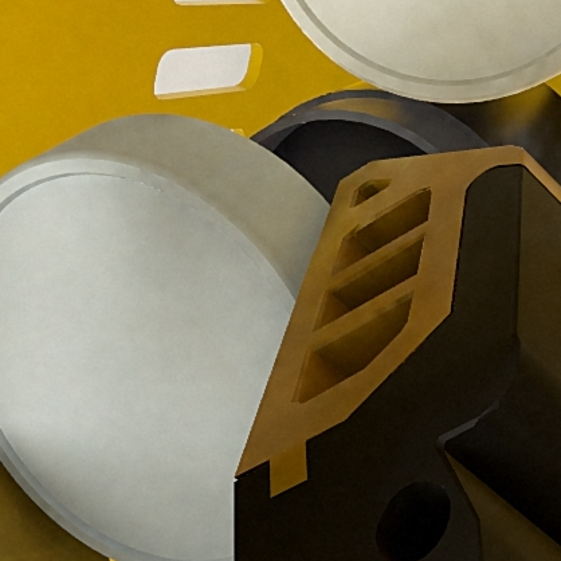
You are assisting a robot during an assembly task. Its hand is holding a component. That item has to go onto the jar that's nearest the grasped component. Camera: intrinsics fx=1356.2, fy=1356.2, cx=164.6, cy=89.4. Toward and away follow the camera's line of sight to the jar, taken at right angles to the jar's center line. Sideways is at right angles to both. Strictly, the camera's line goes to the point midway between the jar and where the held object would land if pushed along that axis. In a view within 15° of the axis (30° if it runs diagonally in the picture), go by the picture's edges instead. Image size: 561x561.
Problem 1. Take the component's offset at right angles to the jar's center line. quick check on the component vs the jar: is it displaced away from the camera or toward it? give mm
away from the camera, 2.8 mm

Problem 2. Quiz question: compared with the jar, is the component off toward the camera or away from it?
Away from it

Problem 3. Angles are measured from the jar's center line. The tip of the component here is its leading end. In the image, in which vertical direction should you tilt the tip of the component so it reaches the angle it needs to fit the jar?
Down

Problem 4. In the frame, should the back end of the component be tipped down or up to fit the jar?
up

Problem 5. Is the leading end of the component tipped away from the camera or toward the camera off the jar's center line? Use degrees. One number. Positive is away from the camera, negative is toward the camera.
-5

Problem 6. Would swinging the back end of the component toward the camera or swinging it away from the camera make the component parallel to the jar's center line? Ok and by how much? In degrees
toward, 5°
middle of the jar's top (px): [344, 276]
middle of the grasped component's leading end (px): [191, 322]
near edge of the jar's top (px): [481, 195]
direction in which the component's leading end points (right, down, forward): [0.53, -0.28, 0.80]

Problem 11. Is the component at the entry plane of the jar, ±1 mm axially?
no
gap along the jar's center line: 33.8 mm
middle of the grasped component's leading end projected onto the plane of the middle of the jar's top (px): [310, 254]
